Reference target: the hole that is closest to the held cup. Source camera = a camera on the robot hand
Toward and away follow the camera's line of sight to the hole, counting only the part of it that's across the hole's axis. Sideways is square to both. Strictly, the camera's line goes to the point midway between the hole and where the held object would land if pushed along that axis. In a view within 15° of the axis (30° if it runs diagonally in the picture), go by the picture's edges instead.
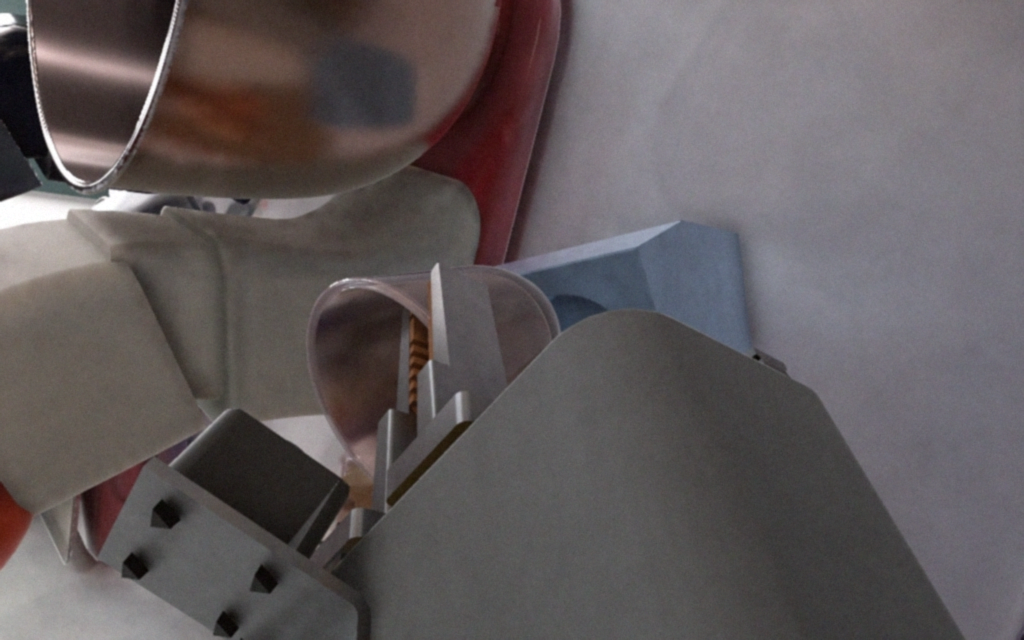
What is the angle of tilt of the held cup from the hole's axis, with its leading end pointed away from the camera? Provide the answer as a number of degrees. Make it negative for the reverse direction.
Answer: 0
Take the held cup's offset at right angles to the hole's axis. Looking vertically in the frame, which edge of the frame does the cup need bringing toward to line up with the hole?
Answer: The bottom edge
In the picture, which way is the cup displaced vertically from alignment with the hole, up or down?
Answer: Up
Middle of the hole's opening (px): (577, 362)
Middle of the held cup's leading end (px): (515, 324)
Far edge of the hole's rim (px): (534, 389)
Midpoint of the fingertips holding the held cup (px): (444, 298)
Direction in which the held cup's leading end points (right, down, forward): [0.60, -0.34, 0.73]
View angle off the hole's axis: 40 deg
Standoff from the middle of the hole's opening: 22.2 mm
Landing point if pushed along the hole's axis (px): (549, 304)
